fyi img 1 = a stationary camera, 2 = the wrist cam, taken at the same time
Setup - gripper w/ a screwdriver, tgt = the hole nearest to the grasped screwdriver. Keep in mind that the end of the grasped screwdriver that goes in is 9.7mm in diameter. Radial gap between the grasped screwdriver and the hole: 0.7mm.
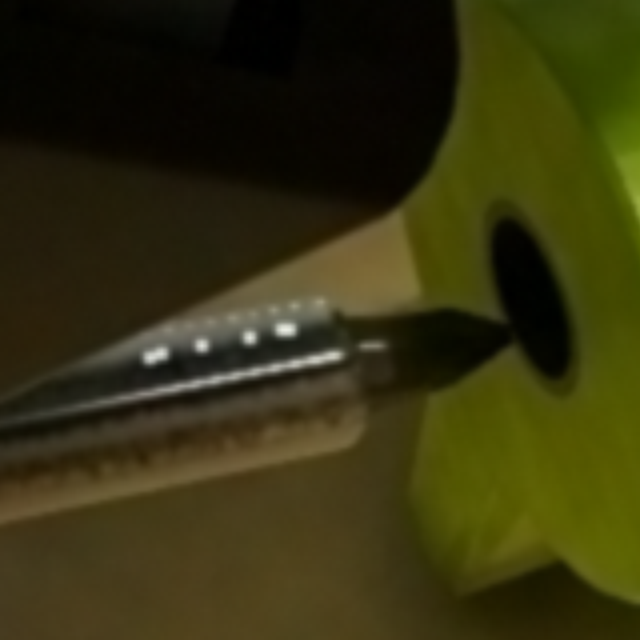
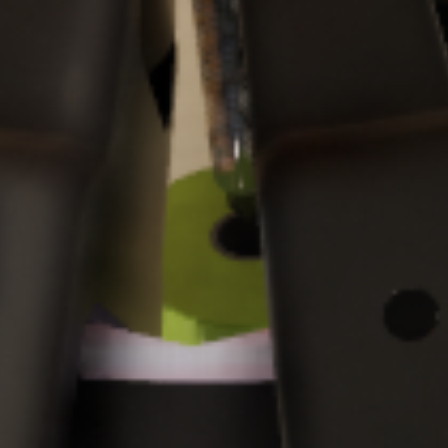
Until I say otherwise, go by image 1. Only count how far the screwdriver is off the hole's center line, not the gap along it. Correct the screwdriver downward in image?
No
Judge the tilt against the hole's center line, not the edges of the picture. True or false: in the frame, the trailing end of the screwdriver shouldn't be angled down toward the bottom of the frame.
False
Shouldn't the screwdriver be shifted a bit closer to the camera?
Yes
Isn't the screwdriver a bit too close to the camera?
No
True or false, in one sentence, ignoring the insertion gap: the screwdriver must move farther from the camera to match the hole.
False, it must not move farther from the camera.
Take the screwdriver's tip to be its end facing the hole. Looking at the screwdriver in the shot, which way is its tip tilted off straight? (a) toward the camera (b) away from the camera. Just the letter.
b
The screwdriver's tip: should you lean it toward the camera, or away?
toward
